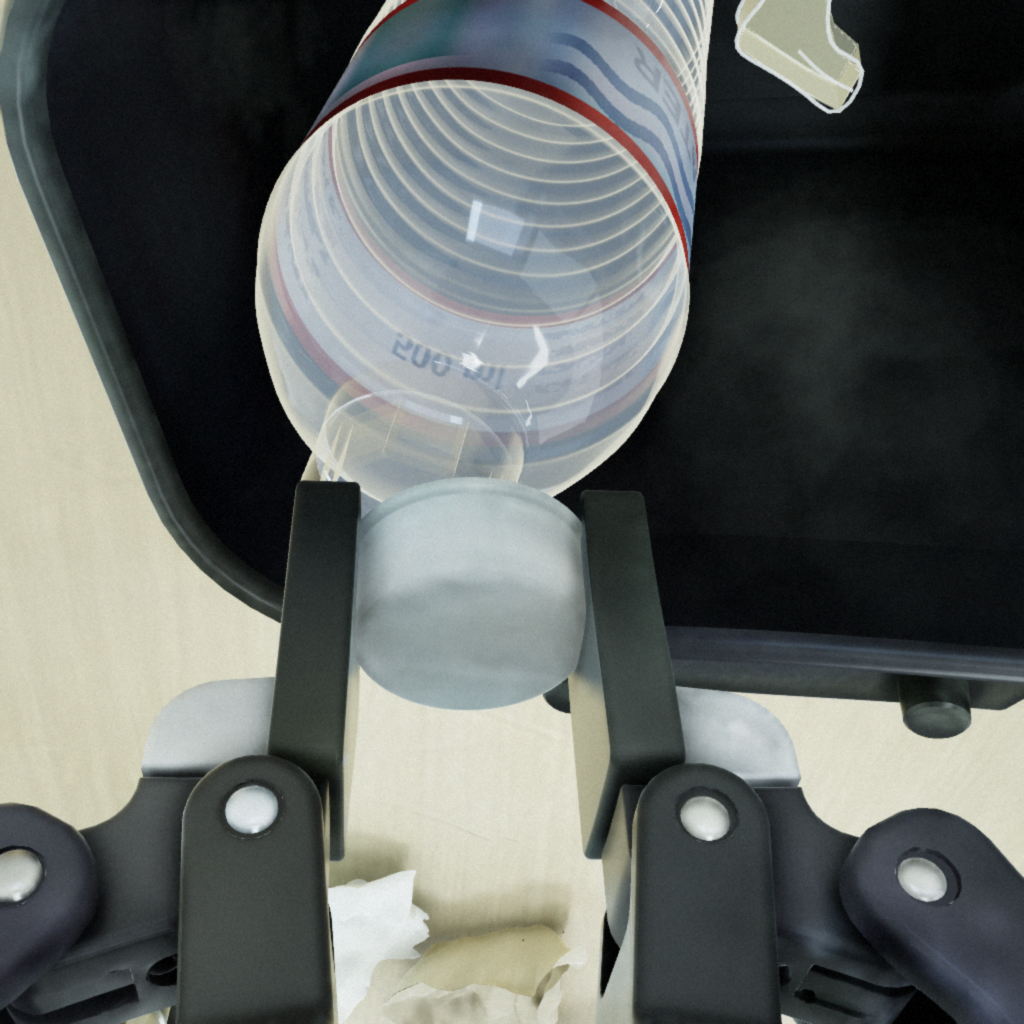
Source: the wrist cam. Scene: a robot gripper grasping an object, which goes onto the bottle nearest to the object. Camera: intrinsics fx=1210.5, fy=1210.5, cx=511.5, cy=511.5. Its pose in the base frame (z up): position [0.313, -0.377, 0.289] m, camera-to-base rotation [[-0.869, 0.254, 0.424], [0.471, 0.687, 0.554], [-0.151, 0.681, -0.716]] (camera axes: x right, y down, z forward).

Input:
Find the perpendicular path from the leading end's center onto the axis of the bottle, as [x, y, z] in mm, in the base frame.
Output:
[6.7, -6.4, 0.0]
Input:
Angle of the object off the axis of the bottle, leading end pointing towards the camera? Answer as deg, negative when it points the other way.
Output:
1
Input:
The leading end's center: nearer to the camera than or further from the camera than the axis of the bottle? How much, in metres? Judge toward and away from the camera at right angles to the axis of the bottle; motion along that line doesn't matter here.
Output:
further, 0.0002 m
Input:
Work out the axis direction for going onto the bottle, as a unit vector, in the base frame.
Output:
[0.00, 0.00, -1.00]
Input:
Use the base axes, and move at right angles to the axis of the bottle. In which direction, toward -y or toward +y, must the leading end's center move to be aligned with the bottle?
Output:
-y
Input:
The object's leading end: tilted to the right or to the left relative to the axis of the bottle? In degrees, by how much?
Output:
left, 12°
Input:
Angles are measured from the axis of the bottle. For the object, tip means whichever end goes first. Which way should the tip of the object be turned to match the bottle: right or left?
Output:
Right
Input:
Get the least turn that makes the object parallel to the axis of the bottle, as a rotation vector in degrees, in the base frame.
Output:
[8, 8, 0]
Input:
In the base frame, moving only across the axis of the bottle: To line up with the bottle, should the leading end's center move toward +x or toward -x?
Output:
+x
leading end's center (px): (469, 562)
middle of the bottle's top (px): (400, 519)
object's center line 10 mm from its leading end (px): (471, 630)
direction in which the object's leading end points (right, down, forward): [-0.04, -0.73, 0.68]
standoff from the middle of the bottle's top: 0.0035 m
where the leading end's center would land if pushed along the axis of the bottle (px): (474, 541)
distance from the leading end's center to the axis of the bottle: 0.0093 m
